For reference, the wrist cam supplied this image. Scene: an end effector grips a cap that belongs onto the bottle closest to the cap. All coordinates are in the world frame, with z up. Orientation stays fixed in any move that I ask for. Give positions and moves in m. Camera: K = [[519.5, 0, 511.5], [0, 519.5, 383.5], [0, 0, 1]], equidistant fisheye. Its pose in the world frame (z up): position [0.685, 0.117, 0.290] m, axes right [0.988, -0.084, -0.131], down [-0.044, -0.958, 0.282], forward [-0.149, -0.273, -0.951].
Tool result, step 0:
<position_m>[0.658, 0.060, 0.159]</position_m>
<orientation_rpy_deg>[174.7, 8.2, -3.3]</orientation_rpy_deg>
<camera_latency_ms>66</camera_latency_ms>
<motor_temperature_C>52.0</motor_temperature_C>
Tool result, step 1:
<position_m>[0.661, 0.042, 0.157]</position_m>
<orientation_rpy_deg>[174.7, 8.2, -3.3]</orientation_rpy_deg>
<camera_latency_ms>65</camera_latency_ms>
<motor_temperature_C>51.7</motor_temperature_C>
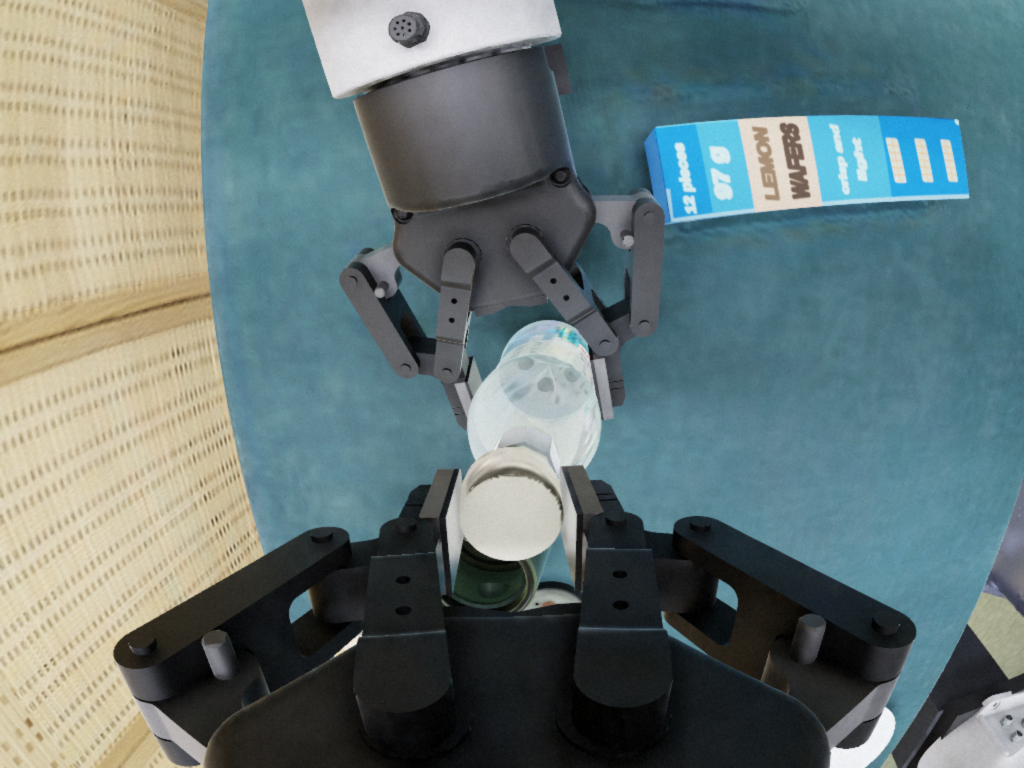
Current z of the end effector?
0.157
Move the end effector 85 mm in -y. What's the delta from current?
[0.000, -0.085, 0.000]
